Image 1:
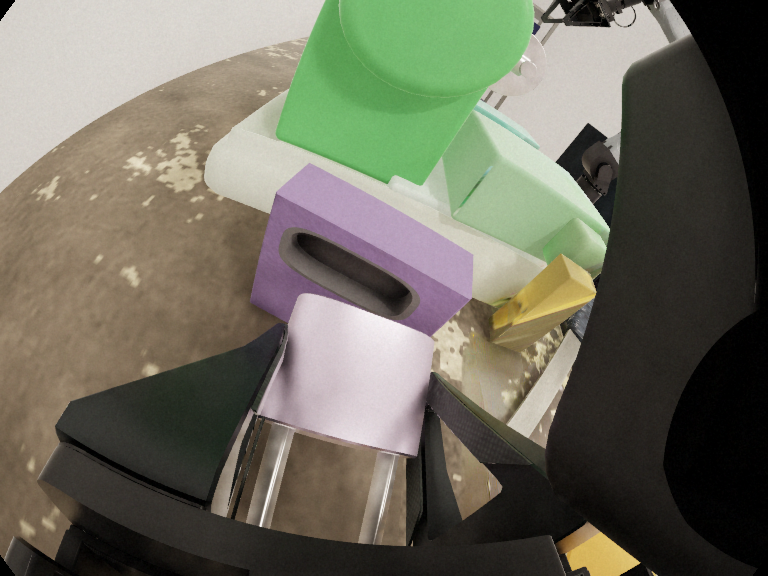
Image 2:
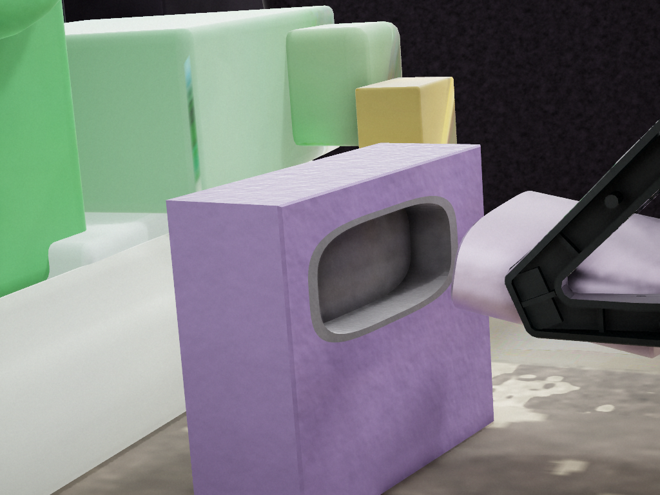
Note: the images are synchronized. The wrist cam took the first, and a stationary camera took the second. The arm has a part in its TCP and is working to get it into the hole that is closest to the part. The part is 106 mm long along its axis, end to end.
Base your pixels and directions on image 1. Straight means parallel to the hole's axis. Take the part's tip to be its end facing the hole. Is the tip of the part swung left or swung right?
It's swung left.

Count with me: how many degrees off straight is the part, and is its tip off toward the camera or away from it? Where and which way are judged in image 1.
12.6 degrees, toward the camera.

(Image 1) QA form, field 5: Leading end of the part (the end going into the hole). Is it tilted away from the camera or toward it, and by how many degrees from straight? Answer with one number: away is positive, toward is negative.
-12.6°

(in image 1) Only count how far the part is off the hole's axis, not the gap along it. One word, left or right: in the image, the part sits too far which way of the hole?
right
